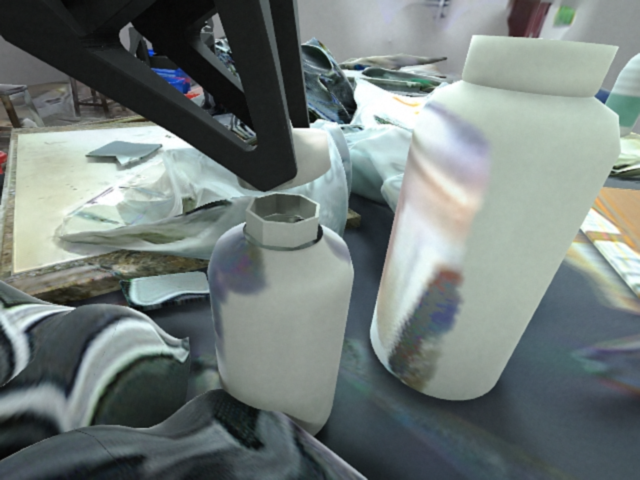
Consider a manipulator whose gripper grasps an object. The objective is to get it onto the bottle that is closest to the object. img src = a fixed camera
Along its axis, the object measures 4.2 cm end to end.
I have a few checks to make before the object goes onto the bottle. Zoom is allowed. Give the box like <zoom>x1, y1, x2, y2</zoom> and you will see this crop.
<zoom>220, 110, 380, 270</zoom>
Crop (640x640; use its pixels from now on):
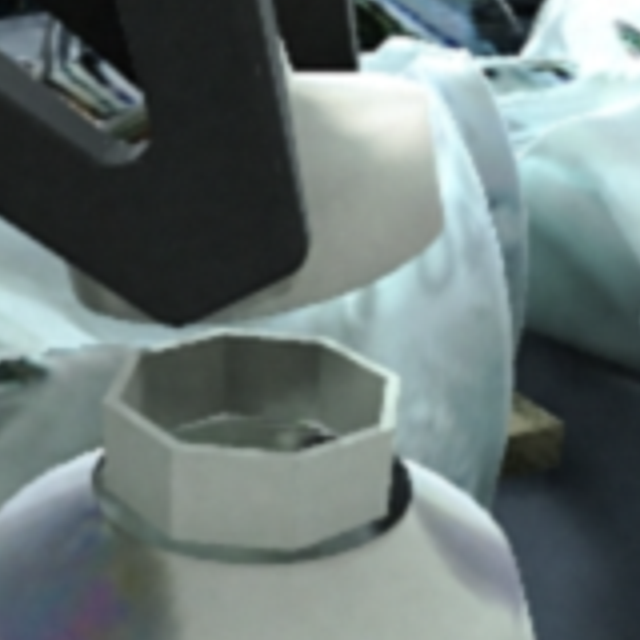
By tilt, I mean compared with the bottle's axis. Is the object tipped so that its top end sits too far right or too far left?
left
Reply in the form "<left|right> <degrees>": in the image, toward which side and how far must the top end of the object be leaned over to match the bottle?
right 13
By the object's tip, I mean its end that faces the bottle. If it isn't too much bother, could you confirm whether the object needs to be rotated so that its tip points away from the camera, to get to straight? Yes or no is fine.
Yes
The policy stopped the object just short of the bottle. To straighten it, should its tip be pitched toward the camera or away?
Its tip should be pitched away from the camera.
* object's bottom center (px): (260, 254)
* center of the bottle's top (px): (256, 387)
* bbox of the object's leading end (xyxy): [76, 192, 445, 331]
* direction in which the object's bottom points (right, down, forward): [0.16, 0.85, 0.50]
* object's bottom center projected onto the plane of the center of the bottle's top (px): (257, 385)
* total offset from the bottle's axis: 1 mm
